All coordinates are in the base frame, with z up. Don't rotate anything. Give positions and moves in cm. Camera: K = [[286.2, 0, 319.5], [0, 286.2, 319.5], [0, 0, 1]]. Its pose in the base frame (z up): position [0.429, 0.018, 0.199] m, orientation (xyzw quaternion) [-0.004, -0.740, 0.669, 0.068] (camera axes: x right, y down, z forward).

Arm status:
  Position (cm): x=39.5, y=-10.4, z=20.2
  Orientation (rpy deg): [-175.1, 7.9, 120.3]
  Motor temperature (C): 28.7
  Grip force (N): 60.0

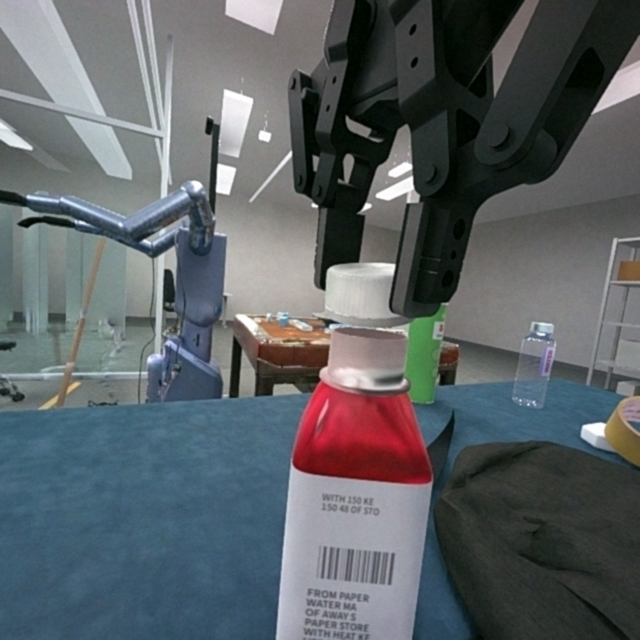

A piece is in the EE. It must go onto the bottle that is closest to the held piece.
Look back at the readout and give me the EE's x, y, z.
x=39.5, y=-10.4, z=20.2
